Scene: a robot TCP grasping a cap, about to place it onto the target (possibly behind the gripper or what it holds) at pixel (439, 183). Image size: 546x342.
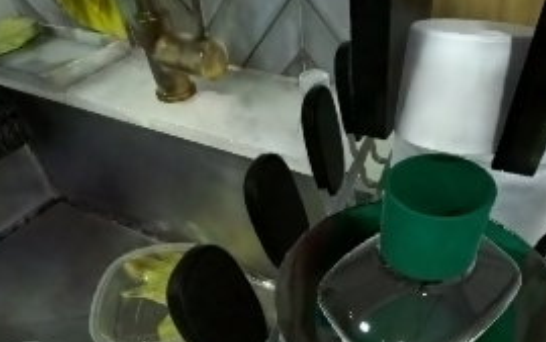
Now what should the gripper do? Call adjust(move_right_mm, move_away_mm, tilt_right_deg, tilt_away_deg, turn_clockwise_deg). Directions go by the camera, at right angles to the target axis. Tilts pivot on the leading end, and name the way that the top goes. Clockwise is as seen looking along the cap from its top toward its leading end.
adjust(-0.3, -13.1, -1, -13, 0)

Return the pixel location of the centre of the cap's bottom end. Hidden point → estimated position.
(452, 133)

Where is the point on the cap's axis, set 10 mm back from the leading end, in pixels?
(465, 78)

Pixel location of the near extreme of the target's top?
(431, 219)

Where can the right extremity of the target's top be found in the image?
(497, 192)

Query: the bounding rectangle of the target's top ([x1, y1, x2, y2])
[384, 152, 497, 220]

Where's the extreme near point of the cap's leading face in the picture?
(448, 153)

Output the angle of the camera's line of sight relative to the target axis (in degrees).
54

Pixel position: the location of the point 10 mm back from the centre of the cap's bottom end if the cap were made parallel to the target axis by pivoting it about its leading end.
(463, 82)

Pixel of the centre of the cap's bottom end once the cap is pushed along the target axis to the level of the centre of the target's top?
(449, 145)
